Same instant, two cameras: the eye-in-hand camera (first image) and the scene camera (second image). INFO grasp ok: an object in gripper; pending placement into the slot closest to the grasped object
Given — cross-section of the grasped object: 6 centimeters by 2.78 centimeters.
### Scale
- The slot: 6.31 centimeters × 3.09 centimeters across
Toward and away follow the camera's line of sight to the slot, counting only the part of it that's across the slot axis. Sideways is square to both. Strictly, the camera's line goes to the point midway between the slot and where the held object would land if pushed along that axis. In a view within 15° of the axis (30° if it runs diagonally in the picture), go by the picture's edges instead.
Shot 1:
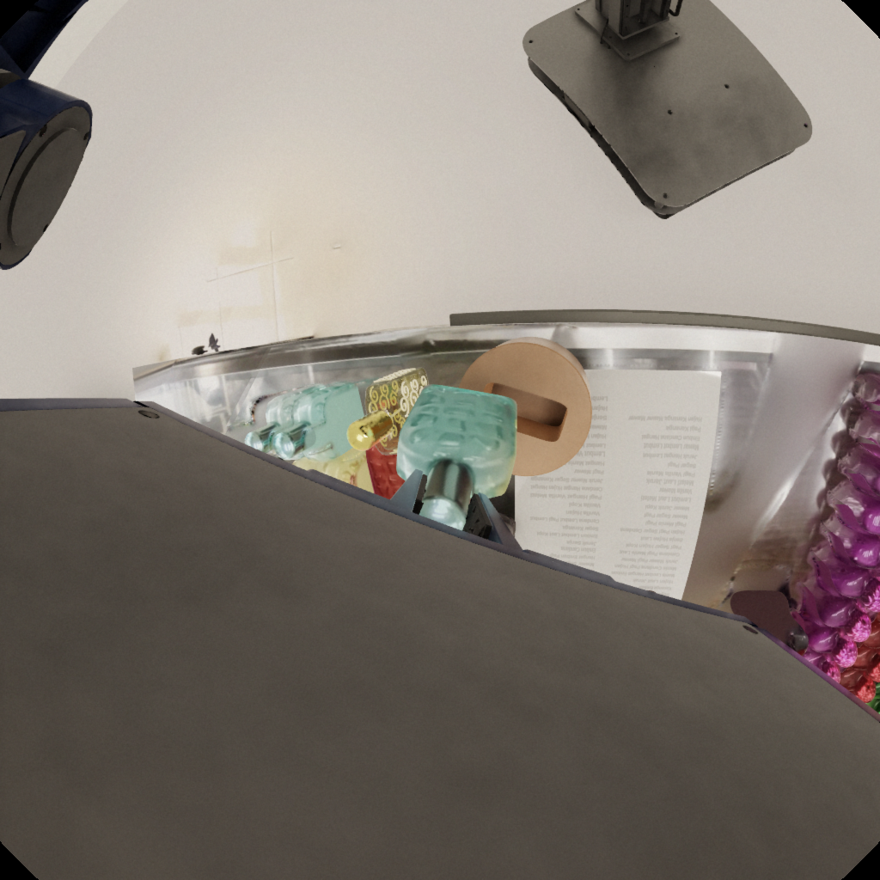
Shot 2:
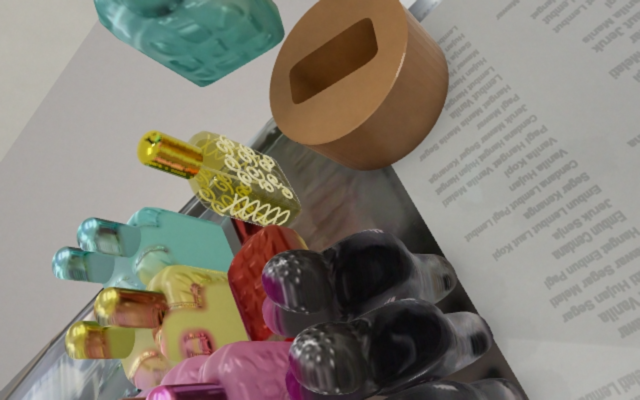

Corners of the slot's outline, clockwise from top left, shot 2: [288, 68], [370, 12], [380, 55], [293, 108]
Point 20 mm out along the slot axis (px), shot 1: [518, 419]
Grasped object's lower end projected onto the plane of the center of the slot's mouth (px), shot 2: [290, 81]
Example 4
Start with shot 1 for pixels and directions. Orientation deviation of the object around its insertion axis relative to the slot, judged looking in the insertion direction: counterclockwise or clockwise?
counterclockwise
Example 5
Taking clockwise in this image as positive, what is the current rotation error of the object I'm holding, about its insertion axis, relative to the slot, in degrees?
-4°
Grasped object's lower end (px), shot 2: [237, 47]
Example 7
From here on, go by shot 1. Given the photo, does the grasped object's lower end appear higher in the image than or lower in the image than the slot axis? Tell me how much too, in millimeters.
Higher, 10.9 mm
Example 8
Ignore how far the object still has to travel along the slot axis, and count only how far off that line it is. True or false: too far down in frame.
False
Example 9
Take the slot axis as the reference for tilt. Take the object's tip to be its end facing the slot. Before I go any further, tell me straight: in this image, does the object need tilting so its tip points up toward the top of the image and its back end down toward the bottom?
No
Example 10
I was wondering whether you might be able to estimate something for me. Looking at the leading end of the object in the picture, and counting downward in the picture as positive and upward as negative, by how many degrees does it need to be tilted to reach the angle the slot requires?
+10°
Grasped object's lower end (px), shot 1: [468, 408]
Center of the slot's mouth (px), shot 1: [522, 412]
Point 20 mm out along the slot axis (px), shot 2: [308, 45]
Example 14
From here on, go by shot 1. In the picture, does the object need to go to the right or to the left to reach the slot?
It needs to go to the right.
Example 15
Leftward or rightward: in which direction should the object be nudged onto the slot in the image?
Rightward
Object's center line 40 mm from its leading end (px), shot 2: [188, 8]
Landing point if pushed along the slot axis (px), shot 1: [483, 394]
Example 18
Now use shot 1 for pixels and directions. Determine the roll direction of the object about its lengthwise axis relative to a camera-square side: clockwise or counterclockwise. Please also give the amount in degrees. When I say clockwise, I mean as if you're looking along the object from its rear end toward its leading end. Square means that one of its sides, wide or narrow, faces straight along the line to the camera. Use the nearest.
Counterclockwise, 5°
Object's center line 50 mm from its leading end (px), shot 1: [457, 449]
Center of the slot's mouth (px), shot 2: [330, 62]
